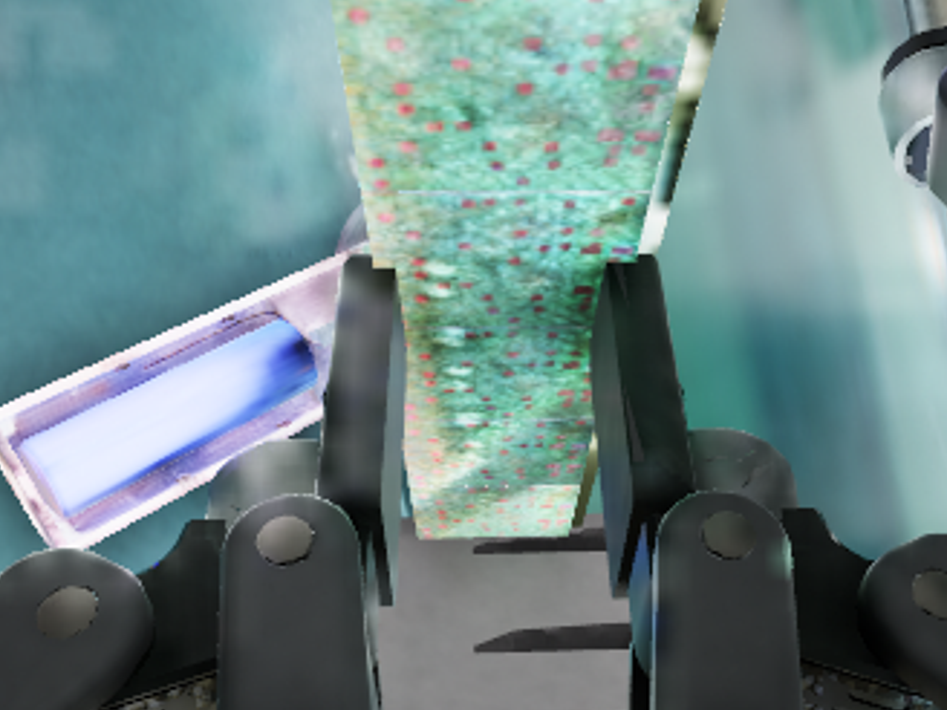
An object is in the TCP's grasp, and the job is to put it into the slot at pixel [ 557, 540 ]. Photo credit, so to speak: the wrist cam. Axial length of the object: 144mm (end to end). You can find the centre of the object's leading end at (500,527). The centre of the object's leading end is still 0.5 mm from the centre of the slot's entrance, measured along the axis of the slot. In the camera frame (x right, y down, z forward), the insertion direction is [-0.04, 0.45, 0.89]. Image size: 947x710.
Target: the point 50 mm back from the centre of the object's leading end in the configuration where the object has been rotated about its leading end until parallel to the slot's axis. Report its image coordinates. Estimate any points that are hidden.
(506,421)
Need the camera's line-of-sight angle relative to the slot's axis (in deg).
20°
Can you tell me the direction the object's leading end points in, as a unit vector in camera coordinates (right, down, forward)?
[-0.04, 0.43, 0.90]
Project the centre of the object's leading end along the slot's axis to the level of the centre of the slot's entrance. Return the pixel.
(500,528)
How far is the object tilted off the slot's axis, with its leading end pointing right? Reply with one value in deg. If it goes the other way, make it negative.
0
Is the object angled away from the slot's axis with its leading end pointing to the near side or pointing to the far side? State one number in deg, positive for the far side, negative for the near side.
1
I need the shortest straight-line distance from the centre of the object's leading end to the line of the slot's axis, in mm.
11.9 mm
